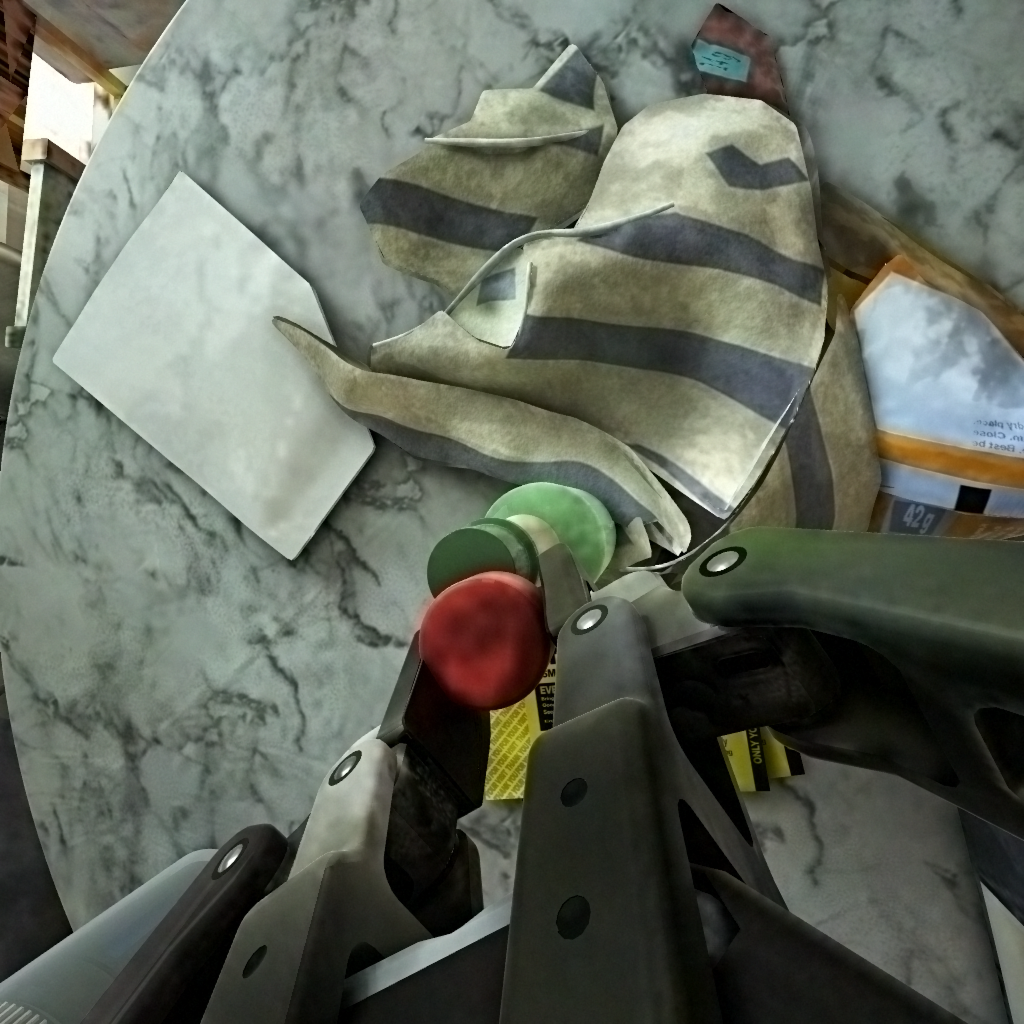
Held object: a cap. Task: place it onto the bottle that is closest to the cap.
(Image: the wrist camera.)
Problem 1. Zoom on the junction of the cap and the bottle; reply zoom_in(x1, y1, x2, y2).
zoom_in(290, 430, 670, 810)
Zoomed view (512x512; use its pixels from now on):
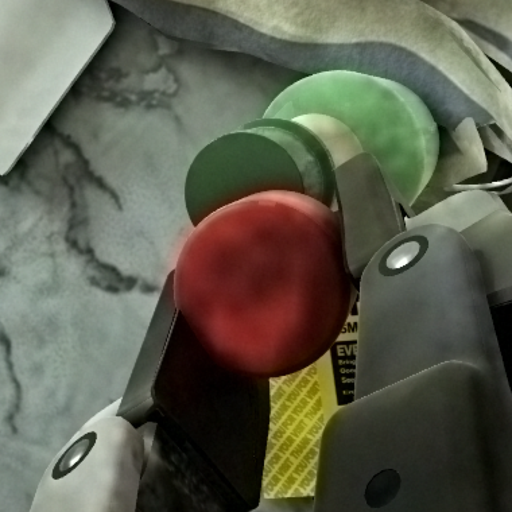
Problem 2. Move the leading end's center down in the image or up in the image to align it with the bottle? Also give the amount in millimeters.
Up, 11.6 mm
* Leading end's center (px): (279, 270)
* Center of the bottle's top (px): (242, 194)
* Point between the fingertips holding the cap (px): (300, 256)
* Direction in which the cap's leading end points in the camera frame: [0.19, 0.00, 0.98]
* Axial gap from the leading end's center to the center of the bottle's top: 2.9 mm
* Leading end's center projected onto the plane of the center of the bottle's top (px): (282, 265)
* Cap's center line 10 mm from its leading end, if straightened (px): (263, 286)
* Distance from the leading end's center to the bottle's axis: 13.4 mm
